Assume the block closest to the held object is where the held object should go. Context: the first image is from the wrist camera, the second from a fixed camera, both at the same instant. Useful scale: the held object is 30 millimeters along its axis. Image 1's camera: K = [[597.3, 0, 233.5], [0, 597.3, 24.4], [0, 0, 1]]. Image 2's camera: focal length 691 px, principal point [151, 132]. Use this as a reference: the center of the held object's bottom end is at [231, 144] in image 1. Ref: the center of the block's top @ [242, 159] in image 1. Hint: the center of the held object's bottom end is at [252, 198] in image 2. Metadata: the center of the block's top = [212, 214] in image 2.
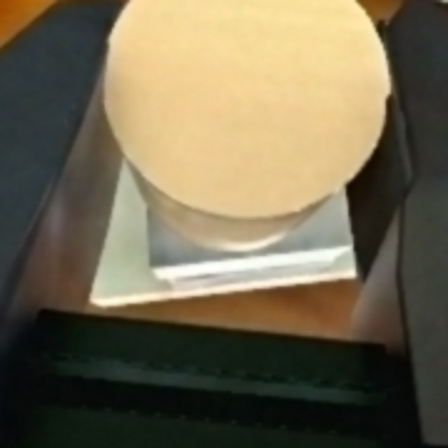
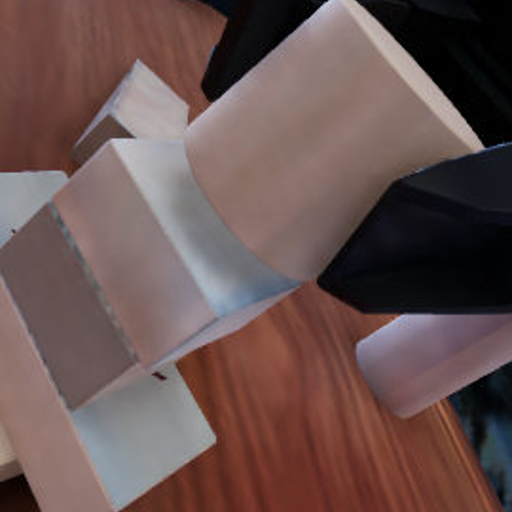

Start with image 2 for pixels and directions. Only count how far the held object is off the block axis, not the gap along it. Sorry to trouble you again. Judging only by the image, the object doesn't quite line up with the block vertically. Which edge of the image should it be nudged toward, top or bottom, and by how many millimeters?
Top, 1.9 mm
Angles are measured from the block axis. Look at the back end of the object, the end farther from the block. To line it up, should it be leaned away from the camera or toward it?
Toward it
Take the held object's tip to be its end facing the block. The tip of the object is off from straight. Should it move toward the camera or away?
away
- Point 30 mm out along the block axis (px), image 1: [260, 85]
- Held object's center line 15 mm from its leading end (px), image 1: [238, 113]
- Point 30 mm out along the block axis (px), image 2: [360, 91]
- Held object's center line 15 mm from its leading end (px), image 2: [328, 137]
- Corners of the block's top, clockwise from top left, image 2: [108, 136], [207, 139], [305, 283], [220, 318]
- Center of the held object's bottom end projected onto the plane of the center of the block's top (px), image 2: [219, 225]
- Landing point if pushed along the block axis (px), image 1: [229, 158]
